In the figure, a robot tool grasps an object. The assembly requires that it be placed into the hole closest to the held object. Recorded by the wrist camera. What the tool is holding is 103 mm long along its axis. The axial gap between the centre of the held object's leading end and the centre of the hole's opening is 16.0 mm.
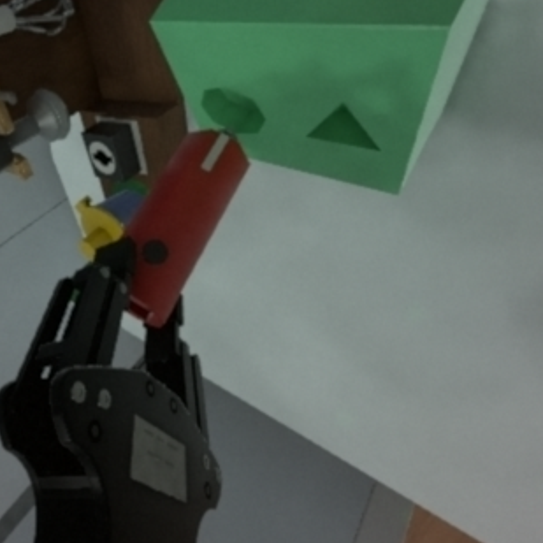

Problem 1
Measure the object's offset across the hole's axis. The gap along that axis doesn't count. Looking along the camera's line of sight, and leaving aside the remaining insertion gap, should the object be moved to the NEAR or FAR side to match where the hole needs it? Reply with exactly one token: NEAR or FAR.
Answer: FAR
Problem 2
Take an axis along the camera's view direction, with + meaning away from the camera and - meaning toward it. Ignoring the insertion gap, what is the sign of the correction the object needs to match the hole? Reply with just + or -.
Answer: +
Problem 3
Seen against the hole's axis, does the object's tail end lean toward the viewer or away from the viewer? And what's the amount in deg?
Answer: 14 deg toward
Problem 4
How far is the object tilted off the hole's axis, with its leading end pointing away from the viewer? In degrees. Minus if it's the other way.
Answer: 14
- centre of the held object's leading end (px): (227, 135)
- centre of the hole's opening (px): (231, 112)
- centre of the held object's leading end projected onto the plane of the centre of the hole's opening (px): (242, 110)
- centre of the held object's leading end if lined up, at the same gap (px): (217, 136)
